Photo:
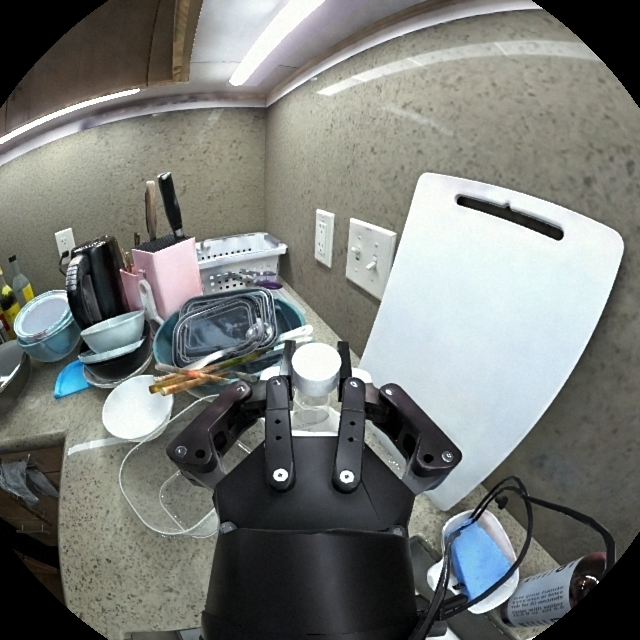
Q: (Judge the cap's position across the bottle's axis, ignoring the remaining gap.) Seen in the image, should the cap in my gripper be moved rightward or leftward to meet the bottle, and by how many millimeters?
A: Leftward, 2 mm

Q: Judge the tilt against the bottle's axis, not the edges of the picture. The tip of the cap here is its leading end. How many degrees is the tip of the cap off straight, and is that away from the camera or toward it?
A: 10°, away from the camera

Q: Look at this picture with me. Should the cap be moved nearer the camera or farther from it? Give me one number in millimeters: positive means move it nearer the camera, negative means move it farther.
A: +8 mm

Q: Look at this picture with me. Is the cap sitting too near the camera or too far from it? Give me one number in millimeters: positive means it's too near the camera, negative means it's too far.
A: -8 mm
